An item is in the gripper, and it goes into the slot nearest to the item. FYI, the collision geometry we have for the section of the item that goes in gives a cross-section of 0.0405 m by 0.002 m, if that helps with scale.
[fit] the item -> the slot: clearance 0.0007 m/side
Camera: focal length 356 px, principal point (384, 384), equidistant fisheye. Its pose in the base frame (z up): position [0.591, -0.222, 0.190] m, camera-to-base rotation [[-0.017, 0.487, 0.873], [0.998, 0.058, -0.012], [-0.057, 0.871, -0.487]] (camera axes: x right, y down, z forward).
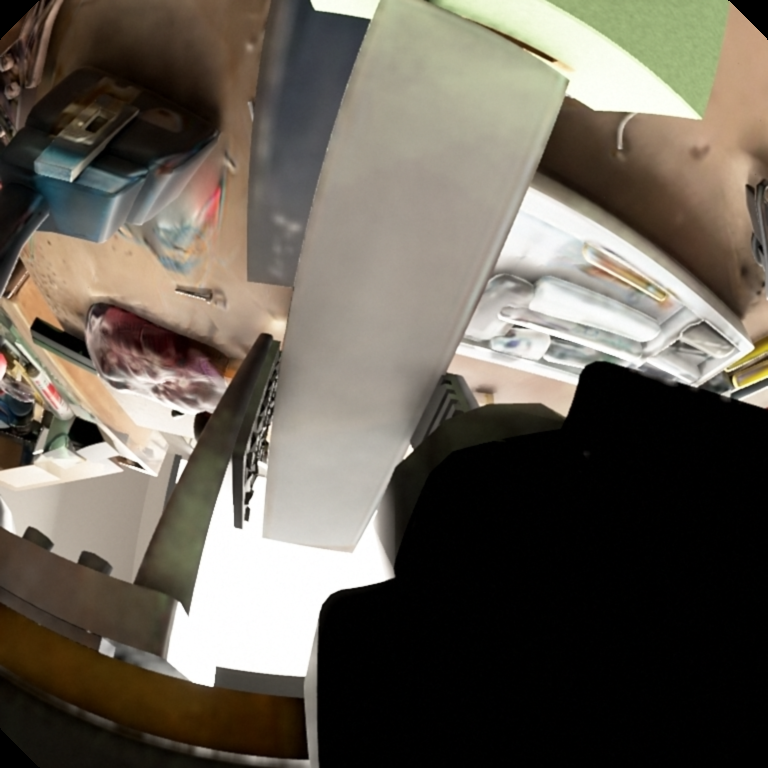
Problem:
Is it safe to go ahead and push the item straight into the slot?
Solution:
No. Swing the item's tail end 3 deg away from the camera, pivoting on its leading end. Roll it 6 deg counterclockwise, as seen from its tail end. Move the item 5.1 mm left and 2.1 mm away from the camera. Then push it straight in.

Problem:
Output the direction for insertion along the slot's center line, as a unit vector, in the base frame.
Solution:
[-0.90, 0.22, -0.38]

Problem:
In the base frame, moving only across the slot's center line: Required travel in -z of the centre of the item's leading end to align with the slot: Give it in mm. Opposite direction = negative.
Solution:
2.8

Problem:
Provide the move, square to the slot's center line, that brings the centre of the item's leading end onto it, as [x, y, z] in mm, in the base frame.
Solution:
[0.0, -4.8, -2.8]
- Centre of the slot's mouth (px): (461, 19)
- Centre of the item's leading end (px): (487, 27)
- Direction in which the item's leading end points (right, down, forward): [0.28, -0.78, -0.56]
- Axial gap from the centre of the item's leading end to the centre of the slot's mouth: 0.8 mm
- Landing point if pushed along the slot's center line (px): (488, 24)
